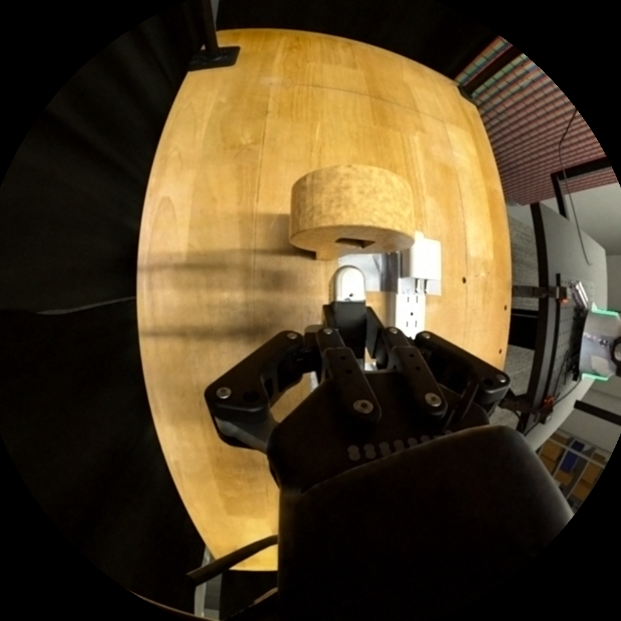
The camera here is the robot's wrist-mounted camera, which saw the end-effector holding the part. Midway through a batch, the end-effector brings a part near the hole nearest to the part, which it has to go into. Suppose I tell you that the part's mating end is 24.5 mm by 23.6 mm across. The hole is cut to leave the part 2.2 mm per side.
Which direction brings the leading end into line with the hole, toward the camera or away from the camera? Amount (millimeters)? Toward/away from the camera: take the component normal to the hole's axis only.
Hard to tell from this view: probably between 4.0 mm toward and 10.0 mm away. I'd look again from closer, or from another side.
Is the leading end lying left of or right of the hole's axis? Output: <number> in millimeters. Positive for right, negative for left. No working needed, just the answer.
-4.3
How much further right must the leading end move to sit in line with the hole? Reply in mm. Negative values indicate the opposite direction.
4.3
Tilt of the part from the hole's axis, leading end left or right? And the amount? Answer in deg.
left, 1 degree
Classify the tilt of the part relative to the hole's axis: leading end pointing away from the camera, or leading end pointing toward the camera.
away
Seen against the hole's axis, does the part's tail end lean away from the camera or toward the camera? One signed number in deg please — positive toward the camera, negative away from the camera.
9
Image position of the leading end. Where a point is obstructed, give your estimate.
(346, 268)
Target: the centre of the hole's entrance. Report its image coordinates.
(352, 243)
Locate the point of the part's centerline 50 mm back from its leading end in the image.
(346, 337)
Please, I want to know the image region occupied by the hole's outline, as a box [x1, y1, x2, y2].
[329, 237, 378, 248]
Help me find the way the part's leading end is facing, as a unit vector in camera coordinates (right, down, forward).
[0.02, -1.00, 0.08]
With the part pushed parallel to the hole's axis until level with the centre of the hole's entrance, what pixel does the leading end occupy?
(346, 243)
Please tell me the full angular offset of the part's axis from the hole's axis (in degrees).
9 degrees
